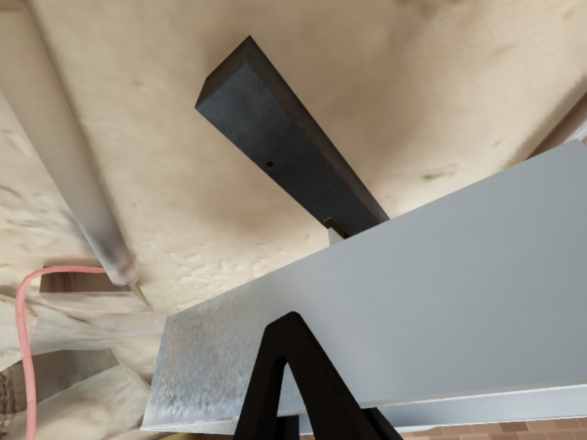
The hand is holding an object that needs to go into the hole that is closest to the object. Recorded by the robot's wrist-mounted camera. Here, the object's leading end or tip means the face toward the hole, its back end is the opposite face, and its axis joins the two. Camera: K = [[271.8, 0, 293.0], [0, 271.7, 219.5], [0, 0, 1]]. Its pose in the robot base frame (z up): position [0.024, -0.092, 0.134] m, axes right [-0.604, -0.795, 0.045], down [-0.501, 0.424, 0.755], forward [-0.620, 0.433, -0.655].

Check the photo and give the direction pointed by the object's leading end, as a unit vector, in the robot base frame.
[0.00, -0.02, -1.00]
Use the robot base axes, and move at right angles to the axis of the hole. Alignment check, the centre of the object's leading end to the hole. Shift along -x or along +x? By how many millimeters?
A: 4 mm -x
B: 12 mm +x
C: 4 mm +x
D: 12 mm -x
C
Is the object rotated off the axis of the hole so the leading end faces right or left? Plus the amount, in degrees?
1° right
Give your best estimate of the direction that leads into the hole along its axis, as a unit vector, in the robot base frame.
[0.00, 0.00, -1.00]
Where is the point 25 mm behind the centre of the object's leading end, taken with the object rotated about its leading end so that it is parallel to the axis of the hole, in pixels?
(346,272)
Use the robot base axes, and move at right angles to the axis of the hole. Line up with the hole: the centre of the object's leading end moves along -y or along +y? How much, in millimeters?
2 mm -y
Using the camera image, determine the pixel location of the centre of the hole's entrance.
(338,230)
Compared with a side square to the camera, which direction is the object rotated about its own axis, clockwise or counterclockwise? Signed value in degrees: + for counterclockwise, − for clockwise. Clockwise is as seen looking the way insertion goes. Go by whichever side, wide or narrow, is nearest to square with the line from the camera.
25
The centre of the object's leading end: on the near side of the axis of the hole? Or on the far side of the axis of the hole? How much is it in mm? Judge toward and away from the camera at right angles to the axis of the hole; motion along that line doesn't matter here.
4 mm to the far side
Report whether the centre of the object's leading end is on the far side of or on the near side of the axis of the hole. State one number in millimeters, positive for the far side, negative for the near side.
4
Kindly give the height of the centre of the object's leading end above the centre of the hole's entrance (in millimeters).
2
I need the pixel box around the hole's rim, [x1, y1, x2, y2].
[324, 218, 352, 241]
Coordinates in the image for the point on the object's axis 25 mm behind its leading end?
(345,272)
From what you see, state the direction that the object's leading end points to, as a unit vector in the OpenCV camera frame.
[-0.03, -0.76, 0.65]
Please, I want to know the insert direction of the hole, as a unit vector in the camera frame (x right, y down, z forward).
[-0.05, -0.75, 0.65]
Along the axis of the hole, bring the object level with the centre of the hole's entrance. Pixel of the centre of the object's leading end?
(338,234)
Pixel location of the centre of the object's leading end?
(339,237)
